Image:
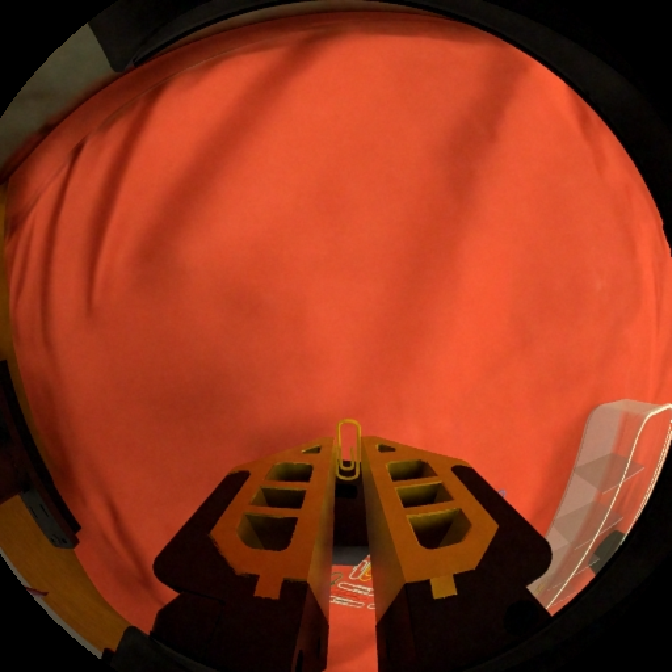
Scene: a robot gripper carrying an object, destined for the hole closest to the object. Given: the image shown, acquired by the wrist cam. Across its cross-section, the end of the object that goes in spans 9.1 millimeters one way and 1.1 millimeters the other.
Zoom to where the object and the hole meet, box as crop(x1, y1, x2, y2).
crop(280, 390, 420, 530)
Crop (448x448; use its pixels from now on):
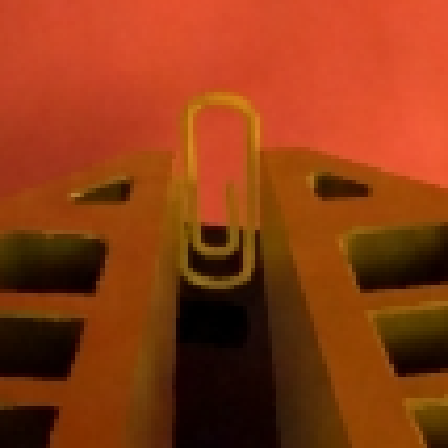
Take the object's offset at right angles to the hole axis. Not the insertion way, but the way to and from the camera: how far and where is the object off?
5.0 mm too far from the camera
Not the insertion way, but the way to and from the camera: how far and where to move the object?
5.0 mm closer to the camera
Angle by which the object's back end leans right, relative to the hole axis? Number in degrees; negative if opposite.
-12
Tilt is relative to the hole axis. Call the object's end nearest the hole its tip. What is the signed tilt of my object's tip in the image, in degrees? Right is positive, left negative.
12°
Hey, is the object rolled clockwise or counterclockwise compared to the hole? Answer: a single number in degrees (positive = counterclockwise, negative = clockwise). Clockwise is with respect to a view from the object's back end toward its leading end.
-4
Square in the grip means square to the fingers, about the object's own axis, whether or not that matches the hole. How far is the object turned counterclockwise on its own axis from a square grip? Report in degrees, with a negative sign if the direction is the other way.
-6
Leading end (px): [216, 286]
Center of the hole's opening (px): [192, 321]
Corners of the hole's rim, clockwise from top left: [135, 293], [249, 305], [250, 348], [132, 336]
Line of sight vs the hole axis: 31°
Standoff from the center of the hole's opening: 1.9 mm
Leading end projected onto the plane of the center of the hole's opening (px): [213, 294]
